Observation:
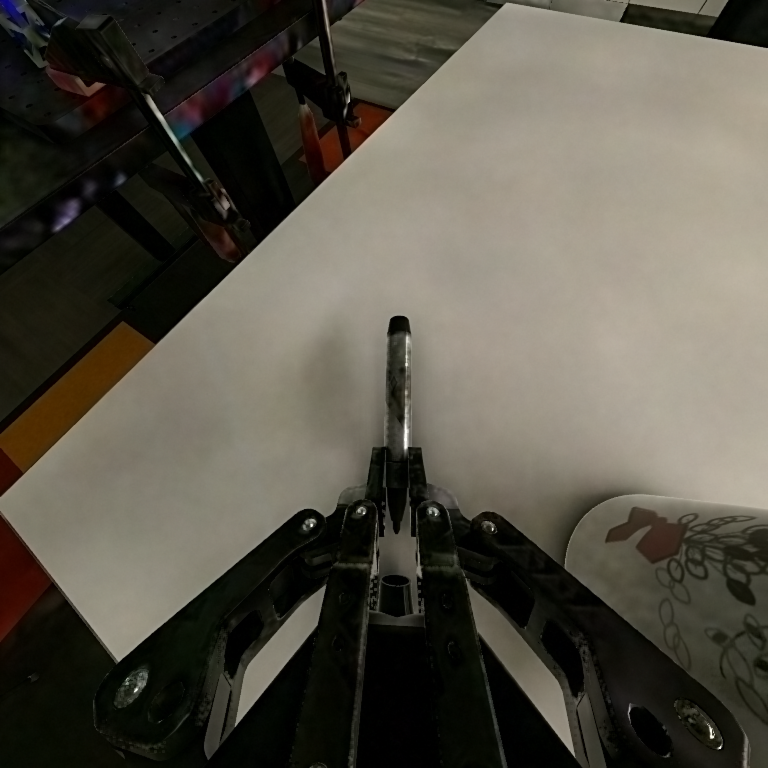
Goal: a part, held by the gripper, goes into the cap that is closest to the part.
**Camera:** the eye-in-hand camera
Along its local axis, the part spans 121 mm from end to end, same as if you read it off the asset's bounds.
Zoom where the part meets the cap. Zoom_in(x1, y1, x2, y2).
zoom_in(290, 460, 460, 630)
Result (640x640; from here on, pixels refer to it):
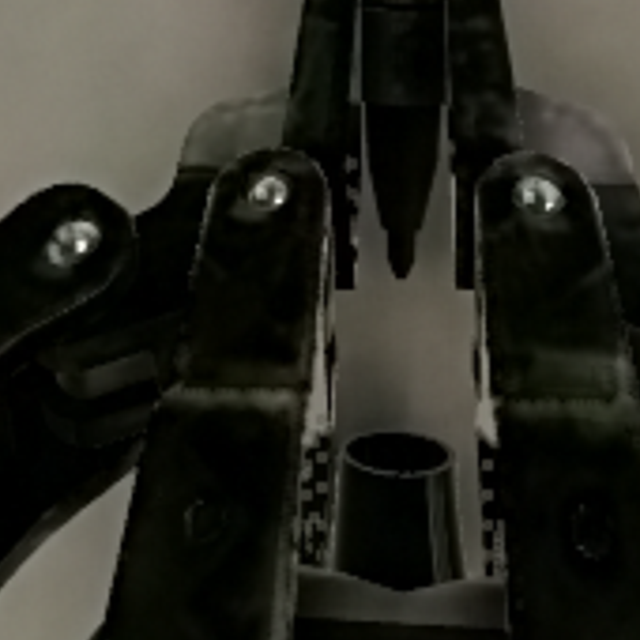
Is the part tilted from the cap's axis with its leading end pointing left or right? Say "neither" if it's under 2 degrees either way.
neither
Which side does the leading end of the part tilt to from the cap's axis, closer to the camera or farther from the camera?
farther
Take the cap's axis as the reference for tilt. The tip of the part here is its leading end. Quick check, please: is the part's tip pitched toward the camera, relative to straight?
No
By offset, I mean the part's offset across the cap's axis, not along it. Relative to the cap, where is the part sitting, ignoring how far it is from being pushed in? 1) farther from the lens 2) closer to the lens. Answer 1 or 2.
2
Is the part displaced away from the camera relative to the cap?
No
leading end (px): (400, 280)
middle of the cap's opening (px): (397, 452)
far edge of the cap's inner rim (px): (397, 433)
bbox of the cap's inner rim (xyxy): [346, 433, 448, 473]
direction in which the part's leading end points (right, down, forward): [-0.03, 0.98, -0.22]
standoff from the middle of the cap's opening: 21 mm
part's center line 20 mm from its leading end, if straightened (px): (404, 122)
